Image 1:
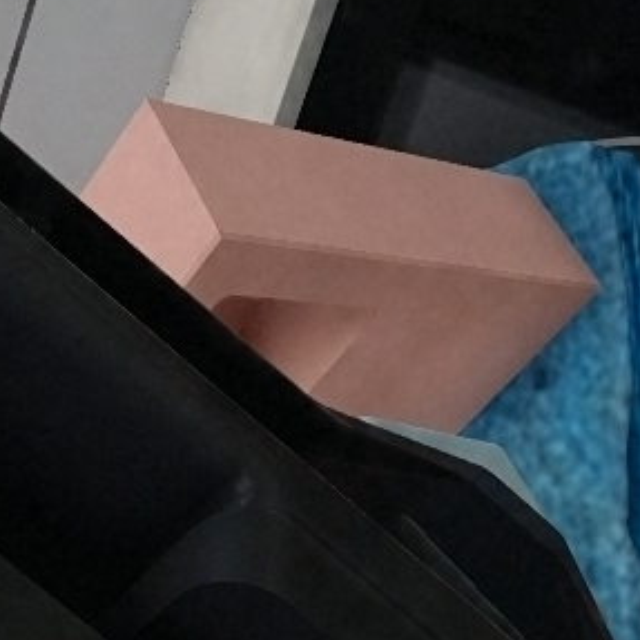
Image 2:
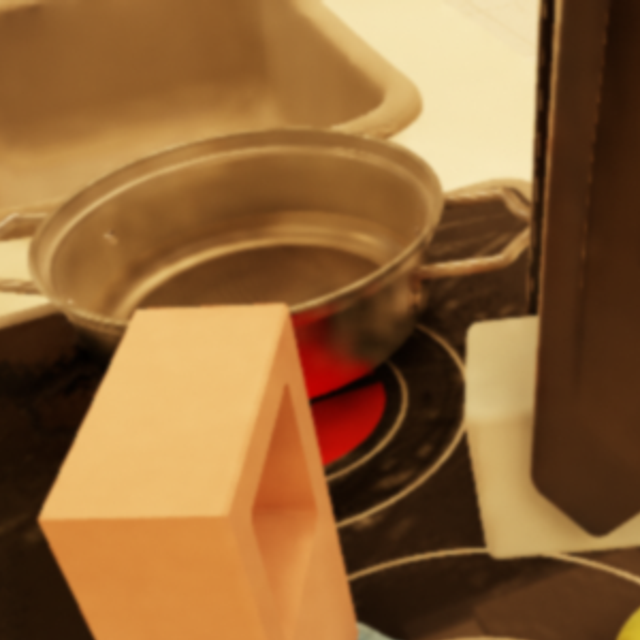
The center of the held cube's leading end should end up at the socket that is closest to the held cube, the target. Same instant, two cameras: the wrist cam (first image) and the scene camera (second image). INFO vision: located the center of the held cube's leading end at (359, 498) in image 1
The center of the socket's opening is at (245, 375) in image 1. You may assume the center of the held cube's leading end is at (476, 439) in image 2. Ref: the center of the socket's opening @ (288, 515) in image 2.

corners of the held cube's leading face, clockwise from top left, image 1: (360, 405), (502, 439), (357, 576), (211, 559)
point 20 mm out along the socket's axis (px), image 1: (316, 513)
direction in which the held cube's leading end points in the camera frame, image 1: [-0.37, -0.71, 0.60]
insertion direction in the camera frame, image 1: [-0.41, -0.74, 0.53]
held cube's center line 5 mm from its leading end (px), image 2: (514, 435)
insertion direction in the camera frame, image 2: [-1.00, 0.02, 0.10]
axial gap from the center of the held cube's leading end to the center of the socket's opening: 24.7 mm
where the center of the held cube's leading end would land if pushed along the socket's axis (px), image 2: (294, 444)
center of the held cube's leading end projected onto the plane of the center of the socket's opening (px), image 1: (262, 320)
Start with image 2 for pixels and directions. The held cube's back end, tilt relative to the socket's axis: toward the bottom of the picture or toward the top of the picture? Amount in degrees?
up, 5°
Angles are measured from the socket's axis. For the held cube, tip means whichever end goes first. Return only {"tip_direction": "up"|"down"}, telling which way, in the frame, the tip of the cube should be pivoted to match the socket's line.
{"tip_direction": "up"}
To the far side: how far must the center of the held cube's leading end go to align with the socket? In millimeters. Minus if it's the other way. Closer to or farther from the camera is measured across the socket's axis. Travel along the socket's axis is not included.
-4.3
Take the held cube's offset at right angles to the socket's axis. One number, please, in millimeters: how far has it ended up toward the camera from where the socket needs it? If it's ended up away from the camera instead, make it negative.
-4.3 mm
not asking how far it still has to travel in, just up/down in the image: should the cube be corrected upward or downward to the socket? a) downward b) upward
a
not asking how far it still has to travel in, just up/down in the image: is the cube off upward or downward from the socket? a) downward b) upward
b
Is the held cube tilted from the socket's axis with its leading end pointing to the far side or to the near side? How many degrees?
far side, 1°
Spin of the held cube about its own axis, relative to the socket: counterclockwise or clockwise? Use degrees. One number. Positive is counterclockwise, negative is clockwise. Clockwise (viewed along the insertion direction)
-6
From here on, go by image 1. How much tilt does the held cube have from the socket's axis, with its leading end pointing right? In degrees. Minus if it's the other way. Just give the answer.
1
